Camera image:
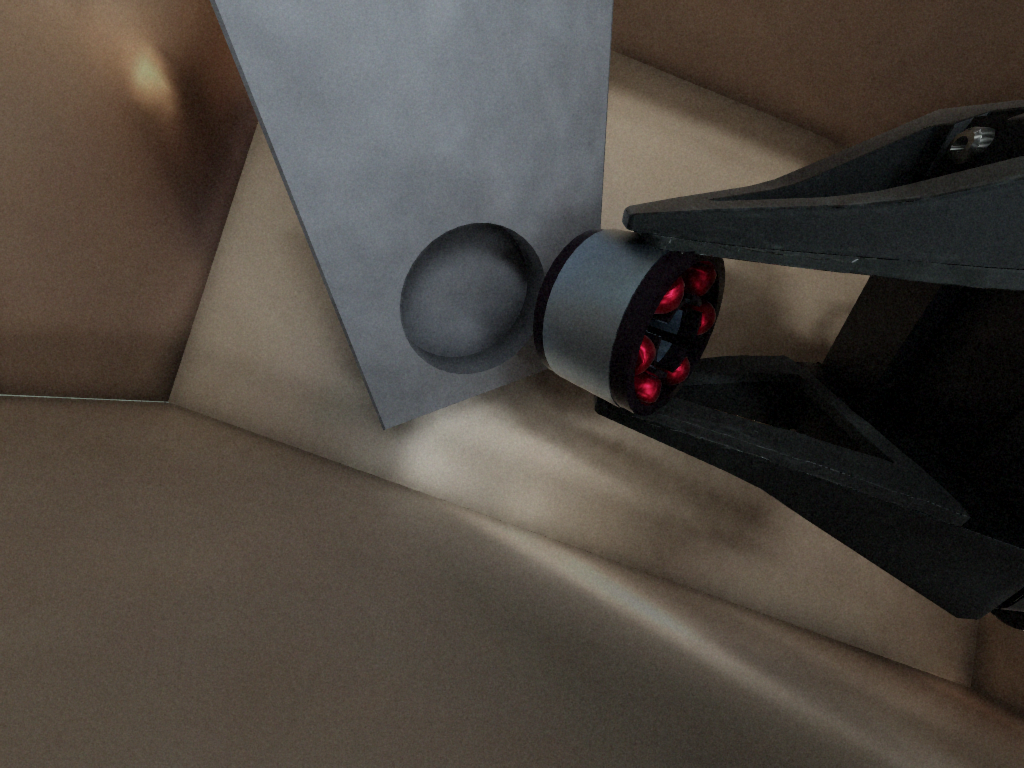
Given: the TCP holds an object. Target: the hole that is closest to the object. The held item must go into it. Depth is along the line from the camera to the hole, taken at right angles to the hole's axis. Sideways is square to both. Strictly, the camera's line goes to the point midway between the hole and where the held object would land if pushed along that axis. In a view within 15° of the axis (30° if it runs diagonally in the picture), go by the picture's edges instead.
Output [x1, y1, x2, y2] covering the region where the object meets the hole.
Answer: [350, 0, 830, 480]
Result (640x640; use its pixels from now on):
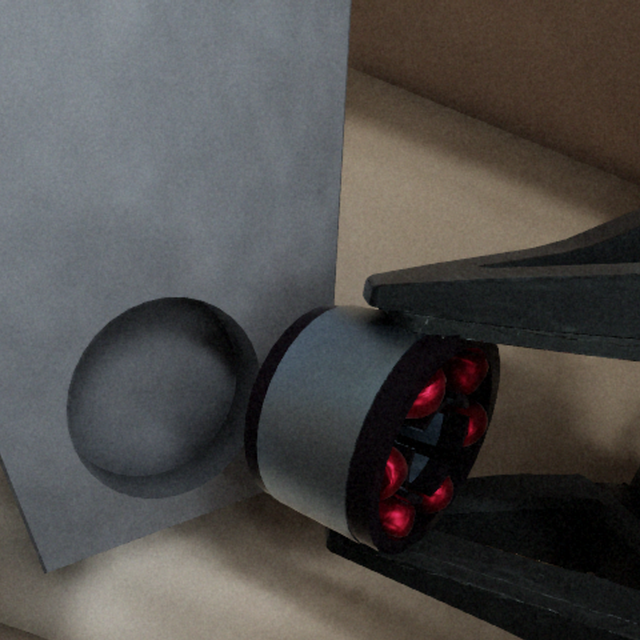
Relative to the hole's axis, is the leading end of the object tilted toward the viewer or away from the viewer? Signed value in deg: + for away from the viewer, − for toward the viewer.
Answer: -10
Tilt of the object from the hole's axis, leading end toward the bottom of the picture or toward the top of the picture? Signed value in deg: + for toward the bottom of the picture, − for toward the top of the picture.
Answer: 11
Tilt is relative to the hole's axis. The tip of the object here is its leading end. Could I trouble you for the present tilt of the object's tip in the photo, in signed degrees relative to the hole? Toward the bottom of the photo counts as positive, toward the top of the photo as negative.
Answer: +11°
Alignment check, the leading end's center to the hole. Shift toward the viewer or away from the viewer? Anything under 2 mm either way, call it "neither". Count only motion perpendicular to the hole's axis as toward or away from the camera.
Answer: Toward
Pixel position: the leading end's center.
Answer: x=313, y=408
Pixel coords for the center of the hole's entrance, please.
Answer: x=172, y=408
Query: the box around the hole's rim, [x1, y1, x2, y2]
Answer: [67, 297, 260, 498]
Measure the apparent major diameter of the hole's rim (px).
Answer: 211 px
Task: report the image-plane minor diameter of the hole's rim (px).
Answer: 184 px
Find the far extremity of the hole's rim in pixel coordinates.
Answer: x=239, y=451
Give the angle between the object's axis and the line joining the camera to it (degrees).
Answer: 55°
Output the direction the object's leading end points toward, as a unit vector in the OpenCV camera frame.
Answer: [-0.66, -0.40, 0.64]
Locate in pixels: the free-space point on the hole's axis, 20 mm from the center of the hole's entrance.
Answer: x=219, y=451
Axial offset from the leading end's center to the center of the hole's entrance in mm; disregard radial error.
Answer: 17 mm
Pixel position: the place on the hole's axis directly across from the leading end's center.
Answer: x=210, y=443
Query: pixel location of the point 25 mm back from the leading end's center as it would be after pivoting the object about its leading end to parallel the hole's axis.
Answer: x=417, y=469
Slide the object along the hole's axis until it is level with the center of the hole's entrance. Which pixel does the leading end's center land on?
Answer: x=265, y=379
